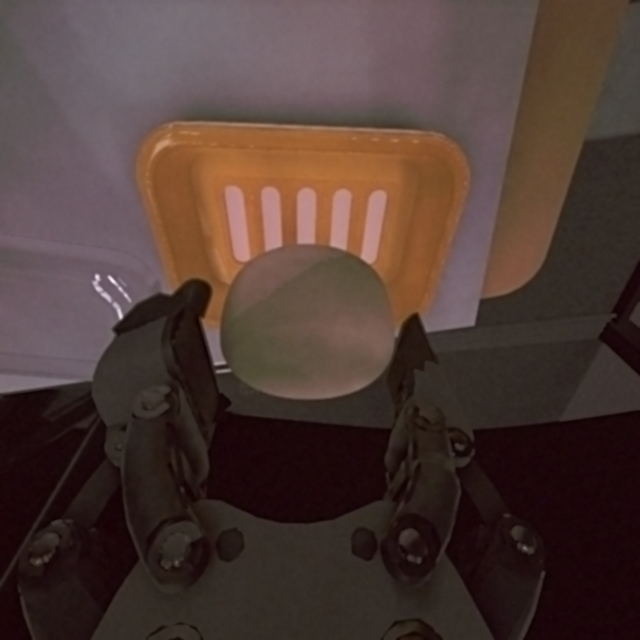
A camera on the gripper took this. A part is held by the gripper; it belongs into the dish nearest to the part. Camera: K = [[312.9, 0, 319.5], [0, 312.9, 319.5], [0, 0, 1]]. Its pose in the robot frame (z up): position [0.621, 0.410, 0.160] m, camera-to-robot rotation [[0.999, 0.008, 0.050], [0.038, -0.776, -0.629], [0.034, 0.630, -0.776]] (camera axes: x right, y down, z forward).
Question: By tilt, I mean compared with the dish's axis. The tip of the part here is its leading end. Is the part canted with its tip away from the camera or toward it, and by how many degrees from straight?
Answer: Tip toward the camera, 13°
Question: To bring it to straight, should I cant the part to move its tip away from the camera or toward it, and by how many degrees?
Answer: Tip away from the camera, 13°
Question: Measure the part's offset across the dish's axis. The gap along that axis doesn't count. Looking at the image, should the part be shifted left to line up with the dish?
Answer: Yes
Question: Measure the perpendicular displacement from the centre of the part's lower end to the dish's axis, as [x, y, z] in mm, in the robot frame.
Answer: [-1.2, 14.7, 0.0]
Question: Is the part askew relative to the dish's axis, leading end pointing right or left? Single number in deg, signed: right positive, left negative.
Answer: 1
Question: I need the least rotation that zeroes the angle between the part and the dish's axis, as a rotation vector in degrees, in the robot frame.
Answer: [-13, 1, 0]
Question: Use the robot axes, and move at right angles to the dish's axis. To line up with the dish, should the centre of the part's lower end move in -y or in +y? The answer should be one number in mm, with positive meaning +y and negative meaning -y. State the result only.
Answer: 14.7
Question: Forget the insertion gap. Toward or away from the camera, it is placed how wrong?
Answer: Too far away from the camera
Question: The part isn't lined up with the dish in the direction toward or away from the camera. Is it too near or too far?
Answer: Too far
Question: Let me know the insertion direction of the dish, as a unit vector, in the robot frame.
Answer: [0.00, 0.00, -1.00]
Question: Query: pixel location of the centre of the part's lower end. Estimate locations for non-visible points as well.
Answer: [308, 301]
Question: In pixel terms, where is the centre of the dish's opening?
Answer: [306, 252]
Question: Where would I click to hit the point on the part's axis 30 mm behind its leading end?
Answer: [307, 361]
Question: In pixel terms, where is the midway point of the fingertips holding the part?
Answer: [308, 319]
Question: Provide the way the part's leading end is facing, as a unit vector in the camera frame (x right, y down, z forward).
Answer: [-0.01, -0.79, 0.62]
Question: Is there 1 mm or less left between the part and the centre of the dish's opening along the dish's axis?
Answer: no
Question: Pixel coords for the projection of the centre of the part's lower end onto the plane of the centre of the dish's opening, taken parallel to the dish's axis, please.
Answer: [308, 281]
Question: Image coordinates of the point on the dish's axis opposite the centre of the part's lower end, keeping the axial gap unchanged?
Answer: [306, 271]
